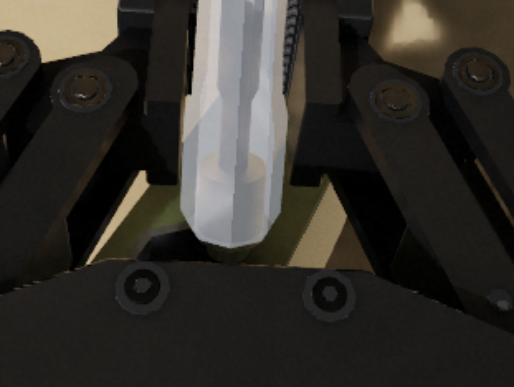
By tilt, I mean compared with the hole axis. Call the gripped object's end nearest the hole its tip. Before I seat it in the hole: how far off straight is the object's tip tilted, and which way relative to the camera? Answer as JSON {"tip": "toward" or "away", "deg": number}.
{"tip": "toward", "deg": 8}
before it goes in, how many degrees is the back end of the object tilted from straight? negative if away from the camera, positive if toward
-8°
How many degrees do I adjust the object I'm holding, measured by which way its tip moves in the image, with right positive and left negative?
-3°
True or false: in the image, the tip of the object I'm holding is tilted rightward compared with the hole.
True
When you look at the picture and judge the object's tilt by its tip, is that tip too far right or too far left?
The tip is too far right.
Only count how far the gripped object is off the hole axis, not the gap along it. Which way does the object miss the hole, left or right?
right
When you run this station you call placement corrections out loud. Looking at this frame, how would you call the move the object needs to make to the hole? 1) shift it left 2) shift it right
1
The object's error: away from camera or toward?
Away from the camera.
